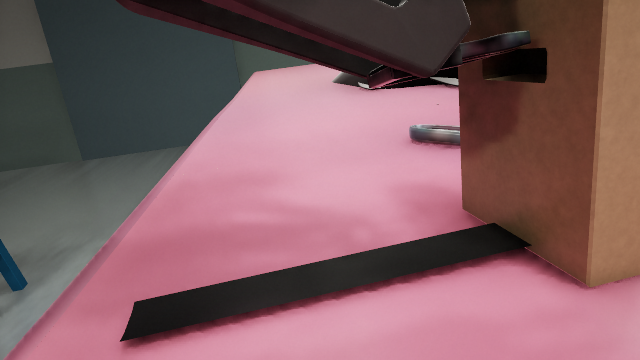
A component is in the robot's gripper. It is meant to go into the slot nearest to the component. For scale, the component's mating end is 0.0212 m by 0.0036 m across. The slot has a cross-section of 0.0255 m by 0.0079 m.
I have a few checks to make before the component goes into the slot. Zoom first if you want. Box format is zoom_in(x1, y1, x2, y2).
zoom_in(260, 0, 560, 300)
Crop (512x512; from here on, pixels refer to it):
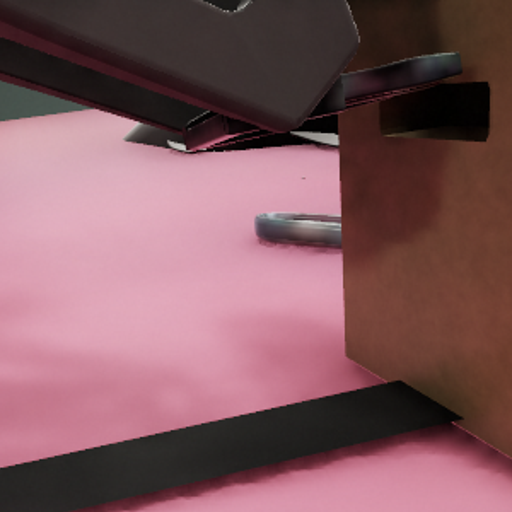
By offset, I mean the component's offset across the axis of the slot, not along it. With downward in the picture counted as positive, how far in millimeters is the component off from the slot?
-5.2 mm
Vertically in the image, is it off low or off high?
High
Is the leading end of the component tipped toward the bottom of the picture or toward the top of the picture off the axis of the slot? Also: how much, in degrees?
3° up
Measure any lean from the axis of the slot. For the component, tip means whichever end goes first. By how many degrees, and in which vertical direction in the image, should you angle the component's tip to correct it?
3° down
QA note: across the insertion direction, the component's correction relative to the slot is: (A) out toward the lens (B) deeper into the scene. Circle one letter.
B
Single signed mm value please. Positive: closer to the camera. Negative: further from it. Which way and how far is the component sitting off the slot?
2.4
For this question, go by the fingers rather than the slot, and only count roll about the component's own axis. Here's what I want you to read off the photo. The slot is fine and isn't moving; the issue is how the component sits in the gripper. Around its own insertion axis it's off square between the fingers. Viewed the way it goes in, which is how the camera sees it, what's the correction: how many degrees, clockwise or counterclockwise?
2 degrees clockwise
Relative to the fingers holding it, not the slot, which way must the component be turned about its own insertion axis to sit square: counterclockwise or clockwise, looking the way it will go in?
Clockwise
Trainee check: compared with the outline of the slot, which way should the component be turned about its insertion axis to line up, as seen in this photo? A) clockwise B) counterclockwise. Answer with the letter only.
A
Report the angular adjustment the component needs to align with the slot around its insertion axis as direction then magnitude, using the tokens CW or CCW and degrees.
CW 9
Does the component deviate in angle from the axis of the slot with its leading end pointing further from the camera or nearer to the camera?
nearer
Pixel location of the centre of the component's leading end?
x=436, y=73
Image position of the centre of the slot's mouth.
x=428, y=111
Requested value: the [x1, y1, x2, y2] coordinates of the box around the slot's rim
[379, 81, 490, 142]
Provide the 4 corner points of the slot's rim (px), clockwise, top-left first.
x=379, y=87, x=490, y=81, x=488, y=142, x=379, y=135
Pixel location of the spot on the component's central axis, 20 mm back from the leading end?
x=307, y=101
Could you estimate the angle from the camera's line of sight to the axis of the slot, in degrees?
55
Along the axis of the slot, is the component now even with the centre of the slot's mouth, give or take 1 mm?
yes
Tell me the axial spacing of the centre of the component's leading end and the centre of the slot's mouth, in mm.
0.2
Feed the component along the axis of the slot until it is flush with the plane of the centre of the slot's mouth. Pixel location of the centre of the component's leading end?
x=437, y=73
